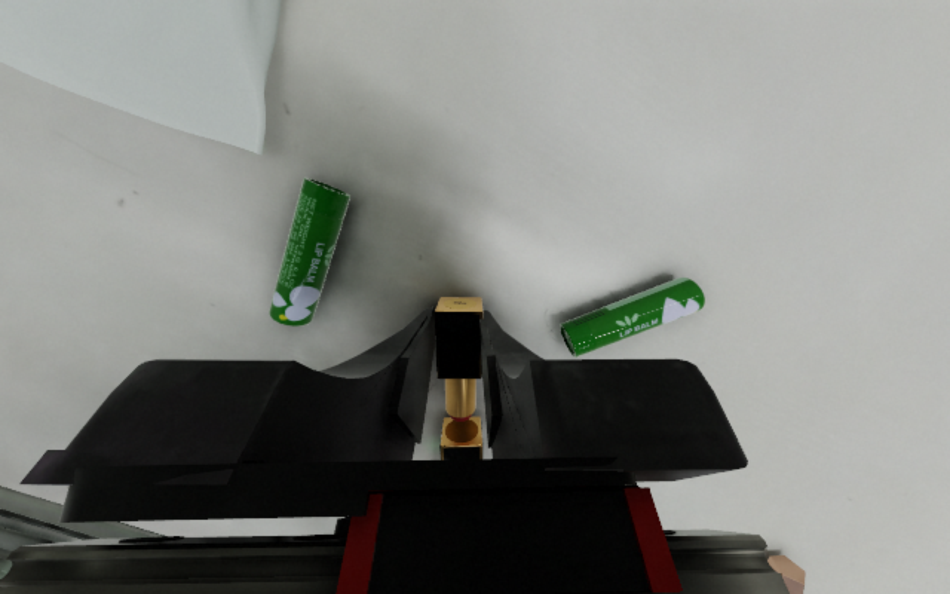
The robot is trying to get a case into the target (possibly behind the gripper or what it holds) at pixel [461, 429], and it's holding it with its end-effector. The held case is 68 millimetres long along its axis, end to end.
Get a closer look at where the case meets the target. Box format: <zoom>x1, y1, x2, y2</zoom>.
<zoom>400, 320, 570, 490</zoom>
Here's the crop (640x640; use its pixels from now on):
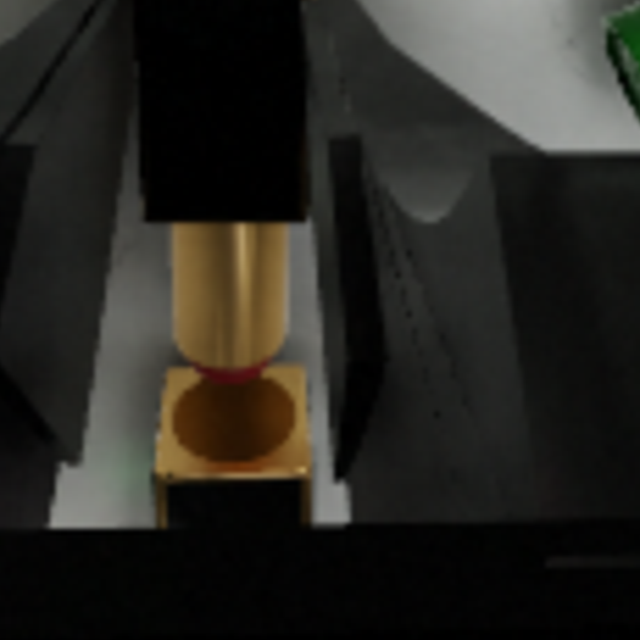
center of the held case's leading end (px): (230, 357)
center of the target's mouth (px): (234, 414)
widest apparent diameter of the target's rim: 126 px
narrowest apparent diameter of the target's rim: 91 px
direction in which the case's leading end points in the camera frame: [-0.01, 0.95, 0.30]
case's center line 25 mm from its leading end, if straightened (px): (225, 214)
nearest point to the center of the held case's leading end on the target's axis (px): (232, 371)
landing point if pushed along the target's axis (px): (232, 400)

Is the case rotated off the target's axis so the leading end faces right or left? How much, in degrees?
1.3° left

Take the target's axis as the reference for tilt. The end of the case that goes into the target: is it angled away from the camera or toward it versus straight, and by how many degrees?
Away from the camera, 2.2°
